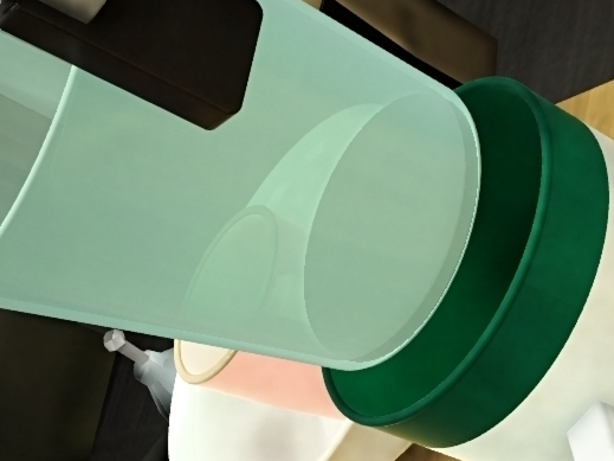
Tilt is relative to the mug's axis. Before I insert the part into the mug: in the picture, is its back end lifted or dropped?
Dropped

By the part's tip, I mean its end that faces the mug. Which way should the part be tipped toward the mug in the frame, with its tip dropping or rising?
dropping

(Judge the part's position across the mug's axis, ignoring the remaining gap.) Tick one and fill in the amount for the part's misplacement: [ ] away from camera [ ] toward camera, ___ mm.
Away from camera, 0.8 mm

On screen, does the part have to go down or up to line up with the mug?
Down

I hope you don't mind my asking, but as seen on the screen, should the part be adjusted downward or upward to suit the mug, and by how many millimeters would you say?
Downward, 0.7 mm

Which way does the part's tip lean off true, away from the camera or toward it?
Away

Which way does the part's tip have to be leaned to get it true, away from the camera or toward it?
Toward

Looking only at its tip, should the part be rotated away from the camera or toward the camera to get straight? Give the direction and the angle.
Toward the camera, 3.9°
